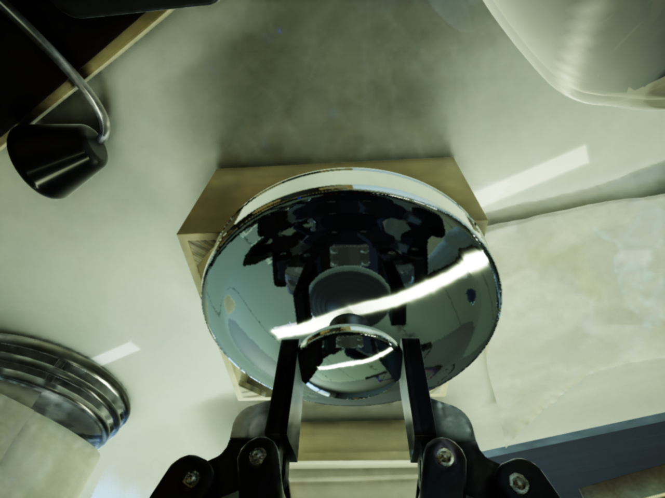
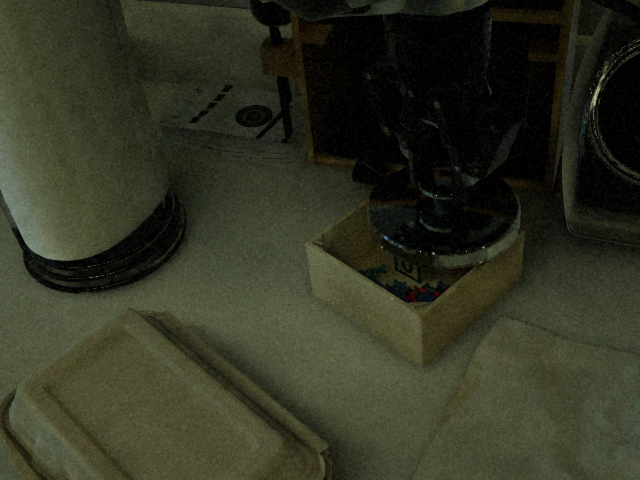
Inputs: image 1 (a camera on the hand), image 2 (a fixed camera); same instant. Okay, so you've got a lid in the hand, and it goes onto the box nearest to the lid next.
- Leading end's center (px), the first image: [349, 297]
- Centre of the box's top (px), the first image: [336, 330]
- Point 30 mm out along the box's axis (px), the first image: [335, 382]
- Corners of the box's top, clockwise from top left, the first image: [171, 233], [489, 219], [448, 398], [238, 401]
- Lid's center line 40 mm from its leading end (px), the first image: [349, 368]
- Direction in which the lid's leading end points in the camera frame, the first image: [0.04, -0.56, 0.82]
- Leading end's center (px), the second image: [442, 219]
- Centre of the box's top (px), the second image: [414, 236]
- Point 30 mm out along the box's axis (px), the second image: [413, 209]
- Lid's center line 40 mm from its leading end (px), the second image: [443, 180]
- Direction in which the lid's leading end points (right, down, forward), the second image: [0.07, 0.77, 0.63]
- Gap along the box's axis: 4 mm
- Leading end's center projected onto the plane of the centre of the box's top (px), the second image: [442, 222]
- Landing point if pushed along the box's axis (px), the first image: [348, 291]
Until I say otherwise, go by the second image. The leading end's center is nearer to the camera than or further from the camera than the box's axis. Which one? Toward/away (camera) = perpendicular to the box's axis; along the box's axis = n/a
Further
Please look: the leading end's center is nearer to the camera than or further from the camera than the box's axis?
Further
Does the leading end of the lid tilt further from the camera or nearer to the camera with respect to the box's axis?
Nearer
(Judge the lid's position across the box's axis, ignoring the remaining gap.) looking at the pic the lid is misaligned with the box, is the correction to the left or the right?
to the left
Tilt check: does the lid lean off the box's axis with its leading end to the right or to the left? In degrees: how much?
Left, 1.4°
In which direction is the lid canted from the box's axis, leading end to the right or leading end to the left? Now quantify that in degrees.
Left, 1.4°
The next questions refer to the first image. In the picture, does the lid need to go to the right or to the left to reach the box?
It needs to go to the left.
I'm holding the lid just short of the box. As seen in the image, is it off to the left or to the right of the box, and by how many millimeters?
To the right, 6 mm
